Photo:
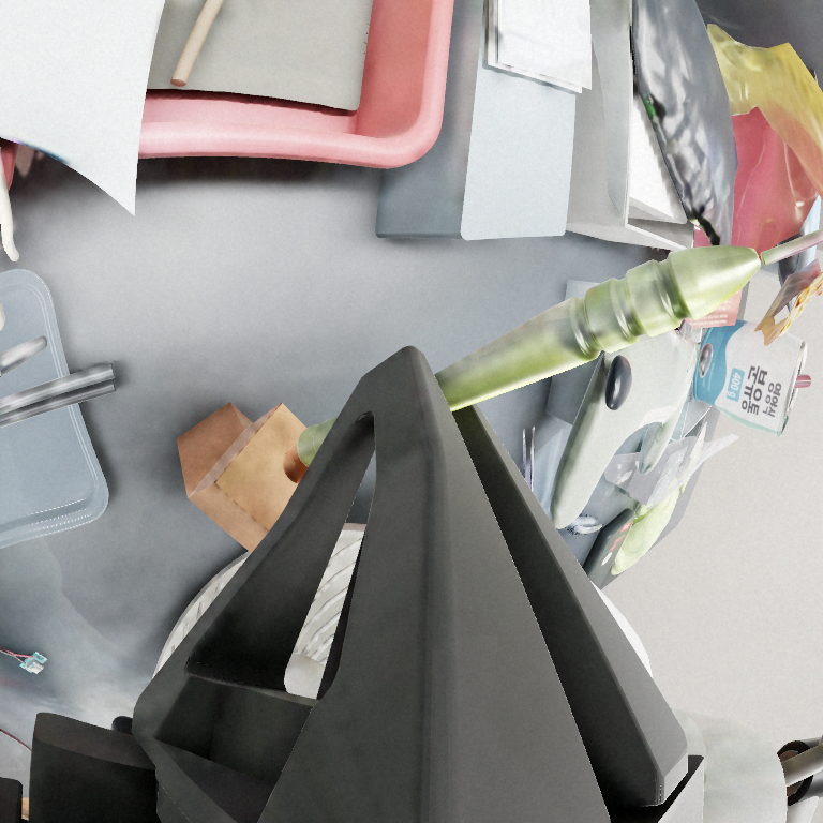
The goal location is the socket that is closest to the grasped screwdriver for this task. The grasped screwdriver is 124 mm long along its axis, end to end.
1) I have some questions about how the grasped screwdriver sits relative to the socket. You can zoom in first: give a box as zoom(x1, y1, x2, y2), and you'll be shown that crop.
zoom(210, 400, 320, 510)
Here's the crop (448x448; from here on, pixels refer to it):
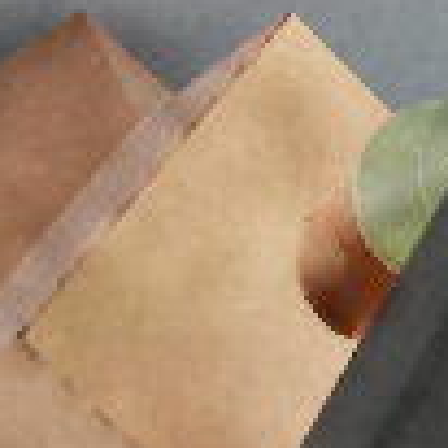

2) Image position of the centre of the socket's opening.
[369, 260]

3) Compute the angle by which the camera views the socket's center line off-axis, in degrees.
31

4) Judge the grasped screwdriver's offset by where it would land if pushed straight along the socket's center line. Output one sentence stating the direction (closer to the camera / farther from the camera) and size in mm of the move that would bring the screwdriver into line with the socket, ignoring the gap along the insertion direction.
Move it 4.0 mm farther from the camera.

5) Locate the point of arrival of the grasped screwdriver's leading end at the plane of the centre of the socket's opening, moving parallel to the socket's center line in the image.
[310, 250]

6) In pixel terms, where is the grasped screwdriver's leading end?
[417, 201]

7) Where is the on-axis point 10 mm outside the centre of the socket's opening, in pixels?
[441, 230]

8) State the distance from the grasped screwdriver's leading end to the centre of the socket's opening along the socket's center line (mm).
15.0

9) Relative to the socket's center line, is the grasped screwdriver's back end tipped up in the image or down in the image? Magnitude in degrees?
0°

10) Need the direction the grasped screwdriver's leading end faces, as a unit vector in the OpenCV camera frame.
[-0.69, 0.29, 0.66]
